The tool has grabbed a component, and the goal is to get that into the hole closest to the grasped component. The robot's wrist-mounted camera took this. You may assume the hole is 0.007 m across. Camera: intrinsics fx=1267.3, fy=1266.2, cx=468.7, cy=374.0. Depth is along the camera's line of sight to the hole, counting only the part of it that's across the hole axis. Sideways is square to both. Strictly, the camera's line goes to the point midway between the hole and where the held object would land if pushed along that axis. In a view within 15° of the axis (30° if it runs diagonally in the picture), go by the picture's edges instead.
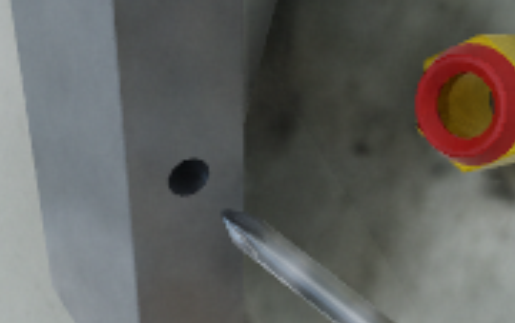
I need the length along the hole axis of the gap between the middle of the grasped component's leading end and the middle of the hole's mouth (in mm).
2.7

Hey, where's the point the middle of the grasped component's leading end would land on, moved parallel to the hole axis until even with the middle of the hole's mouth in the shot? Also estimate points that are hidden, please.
(215, 202)

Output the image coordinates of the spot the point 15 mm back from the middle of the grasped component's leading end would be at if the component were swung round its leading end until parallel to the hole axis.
(266, 266)

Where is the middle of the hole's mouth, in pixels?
(188, 177)

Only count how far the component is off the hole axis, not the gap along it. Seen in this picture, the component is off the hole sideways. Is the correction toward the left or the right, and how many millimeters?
Toward the left, 0.8 mm

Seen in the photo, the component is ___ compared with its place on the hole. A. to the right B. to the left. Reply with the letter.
A

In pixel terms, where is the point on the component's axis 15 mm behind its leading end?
(285, 261)

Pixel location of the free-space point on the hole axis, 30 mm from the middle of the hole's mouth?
(280, 291)

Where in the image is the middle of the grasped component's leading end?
(222, 211)

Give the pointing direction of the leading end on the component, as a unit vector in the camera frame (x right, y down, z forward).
[-0.73, -0.56, 0.39]

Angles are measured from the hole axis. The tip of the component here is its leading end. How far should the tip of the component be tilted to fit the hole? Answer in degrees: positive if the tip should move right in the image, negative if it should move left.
+11°

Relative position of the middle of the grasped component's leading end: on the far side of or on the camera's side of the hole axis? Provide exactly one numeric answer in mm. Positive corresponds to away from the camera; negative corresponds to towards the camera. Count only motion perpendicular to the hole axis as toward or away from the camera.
7.7

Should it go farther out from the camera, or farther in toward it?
Farther in toward the camera, 7.7 mm.

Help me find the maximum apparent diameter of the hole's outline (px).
45

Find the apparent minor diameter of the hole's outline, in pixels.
33

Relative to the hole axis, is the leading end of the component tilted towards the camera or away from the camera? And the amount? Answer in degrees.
8° towards

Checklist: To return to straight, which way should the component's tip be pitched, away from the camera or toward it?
The tip should be pitched 8° away from the camera.
